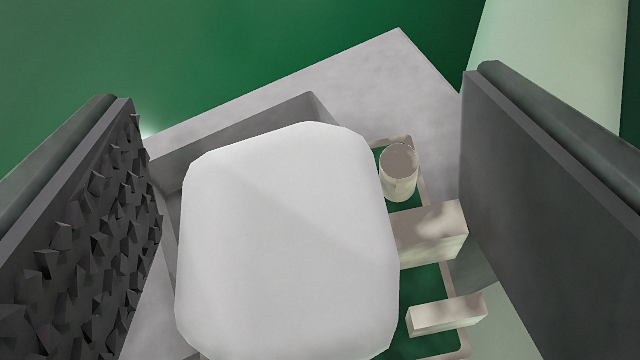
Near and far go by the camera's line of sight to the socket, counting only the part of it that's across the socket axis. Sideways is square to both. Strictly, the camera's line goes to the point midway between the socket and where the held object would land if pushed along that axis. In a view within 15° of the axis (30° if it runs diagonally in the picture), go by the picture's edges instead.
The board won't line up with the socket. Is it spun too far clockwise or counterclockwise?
It's spun 14° too far clockwise.

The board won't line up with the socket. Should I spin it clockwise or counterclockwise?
Spin it 14° counterclockwise.

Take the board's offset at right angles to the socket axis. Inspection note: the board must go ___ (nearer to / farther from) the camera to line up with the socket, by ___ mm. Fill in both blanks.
Farther from, 28.5 mm

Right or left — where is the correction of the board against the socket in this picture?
Left

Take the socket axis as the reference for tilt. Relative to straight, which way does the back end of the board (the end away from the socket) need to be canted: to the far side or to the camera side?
Far side

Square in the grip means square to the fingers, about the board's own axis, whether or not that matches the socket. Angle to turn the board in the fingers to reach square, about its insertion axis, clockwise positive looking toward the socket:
+6°

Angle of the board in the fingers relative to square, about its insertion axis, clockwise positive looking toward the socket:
-6°

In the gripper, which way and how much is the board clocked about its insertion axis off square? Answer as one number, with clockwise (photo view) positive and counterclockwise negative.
-6°
